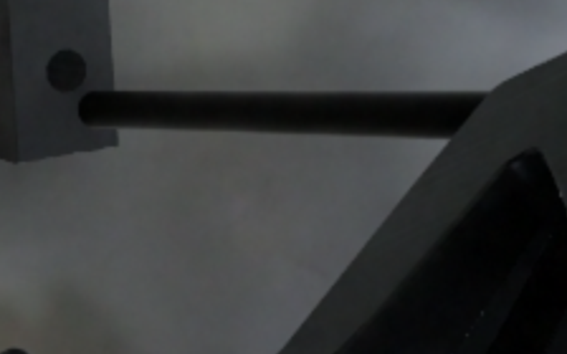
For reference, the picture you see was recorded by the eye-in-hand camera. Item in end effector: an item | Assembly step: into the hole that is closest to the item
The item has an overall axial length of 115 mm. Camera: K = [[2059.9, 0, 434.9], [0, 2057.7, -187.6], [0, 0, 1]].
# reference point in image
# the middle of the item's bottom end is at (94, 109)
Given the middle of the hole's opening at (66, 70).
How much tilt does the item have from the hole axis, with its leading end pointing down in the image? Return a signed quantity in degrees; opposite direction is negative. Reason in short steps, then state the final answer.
Leading end at (94, 109)
50 mm back along its center line: (340, 113)
If it were straight, that would be at (322, 162)
The difference has a component of 51.9 px up in the image
At about 10.83 px/mm, that's 51.9 / 10.83 = 4.8 mm
Its back end leans asin(4.8 / 50) = 6° that way, so its leading end points down in the image
Answer: +6

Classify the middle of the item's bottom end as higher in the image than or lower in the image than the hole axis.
lower

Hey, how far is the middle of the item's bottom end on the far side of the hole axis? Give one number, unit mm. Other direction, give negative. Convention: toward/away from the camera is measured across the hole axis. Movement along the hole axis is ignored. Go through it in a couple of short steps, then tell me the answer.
Leading end at (94, 109), hole at (66, 70)
Gap along the axis ≈ 0.3 mm
Pushed straight in, it lands at (93, 109)
Its miss has a component of 35.6 px away from the camera
Scale that way ≈ 8.1 px/mm
Offset = 35.6 / 8.1 = 4.4 mm
Answer: +4.4

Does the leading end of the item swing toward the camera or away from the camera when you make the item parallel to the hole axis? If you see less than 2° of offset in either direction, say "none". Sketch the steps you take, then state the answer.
If it were straight, the item would be seen about 26° from end-on
It's seen about 27° from end-on
Its back end leans 27 - 26 = 1° away from the camera, so its leading end points toward the camera
Answer: none

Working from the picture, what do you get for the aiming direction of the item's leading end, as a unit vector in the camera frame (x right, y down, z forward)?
[-0.59, 0.11, 0.80]

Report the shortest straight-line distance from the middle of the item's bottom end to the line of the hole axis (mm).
5.6
